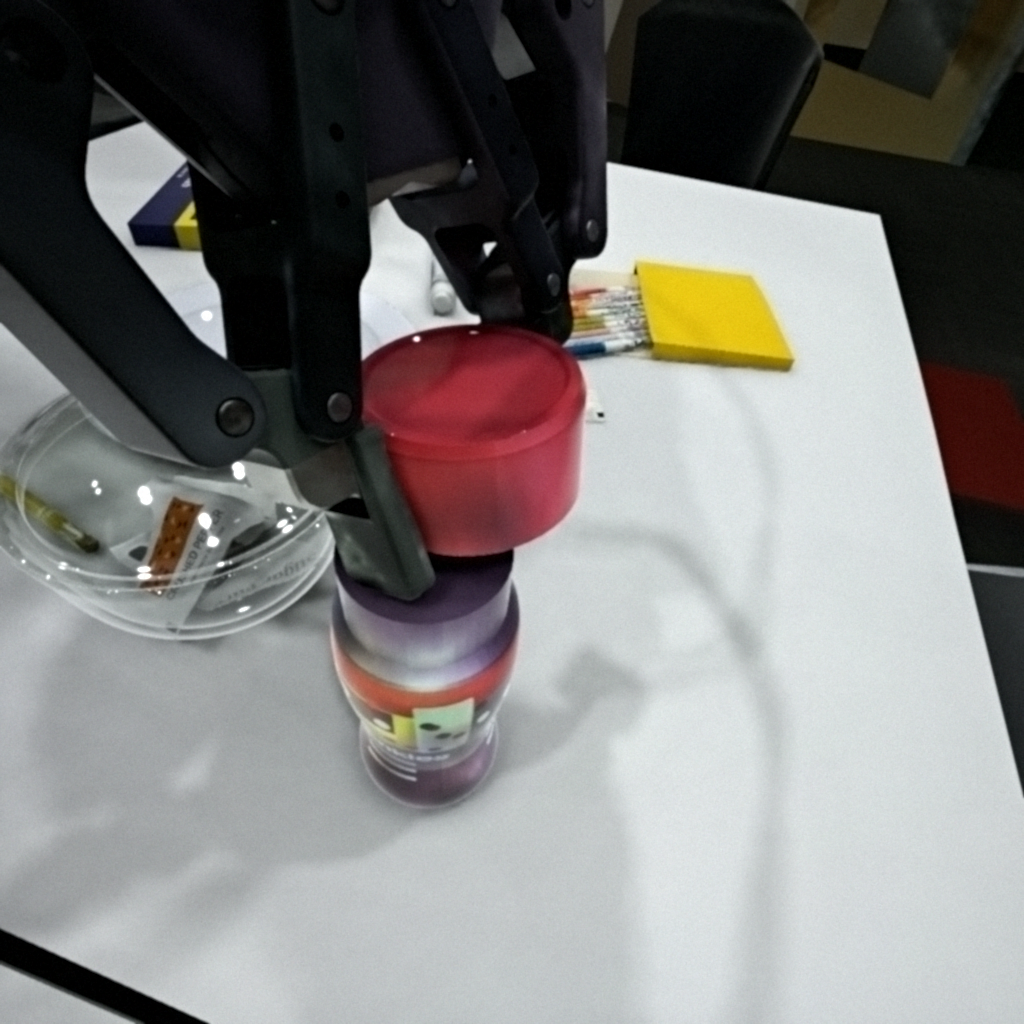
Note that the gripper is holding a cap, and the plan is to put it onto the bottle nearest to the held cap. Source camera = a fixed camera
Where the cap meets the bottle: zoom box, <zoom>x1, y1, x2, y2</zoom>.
<zoom>200, 220, 700, 720</zoom>
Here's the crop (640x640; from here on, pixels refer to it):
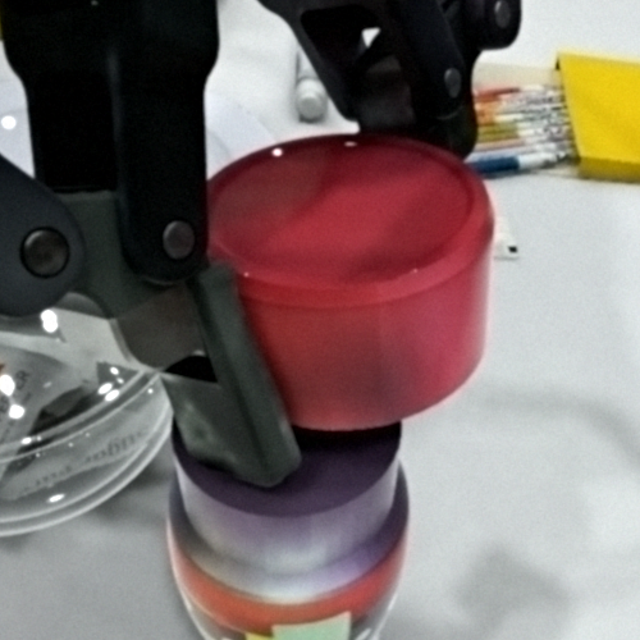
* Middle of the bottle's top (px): x=287, y=419
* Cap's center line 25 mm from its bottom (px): x=339, y=209
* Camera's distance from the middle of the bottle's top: 14.8 cm
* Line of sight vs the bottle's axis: 40 deg
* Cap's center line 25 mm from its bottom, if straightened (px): x=355, y=217
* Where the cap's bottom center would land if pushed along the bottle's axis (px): x=347, y=373
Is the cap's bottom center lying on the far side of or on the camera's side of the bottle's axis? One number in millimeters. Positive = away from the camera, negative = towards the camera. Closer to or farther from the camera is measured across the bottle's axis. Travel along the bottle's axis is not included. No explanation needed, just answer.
+12.0
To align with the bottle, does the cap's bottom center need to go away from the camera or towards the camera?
Towards
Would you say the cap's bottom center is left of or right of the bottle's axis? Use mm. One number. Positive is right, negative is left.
+11.1
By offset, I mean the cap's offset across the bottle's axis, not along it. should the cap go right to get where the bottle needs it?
no
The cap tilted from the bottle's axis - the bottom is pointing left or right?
Right
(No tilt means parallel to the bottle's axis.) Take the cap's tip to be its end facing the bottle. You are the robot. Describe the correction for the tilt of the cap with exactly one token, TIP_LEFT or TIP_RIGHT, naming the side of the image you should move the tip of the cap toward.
TIP_LEFT
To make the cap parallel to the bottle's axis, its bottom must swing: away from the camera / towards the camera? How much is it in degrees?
Away, 6 deg
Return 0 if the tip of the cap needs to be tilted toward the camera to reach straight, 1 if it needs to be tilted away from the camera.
1
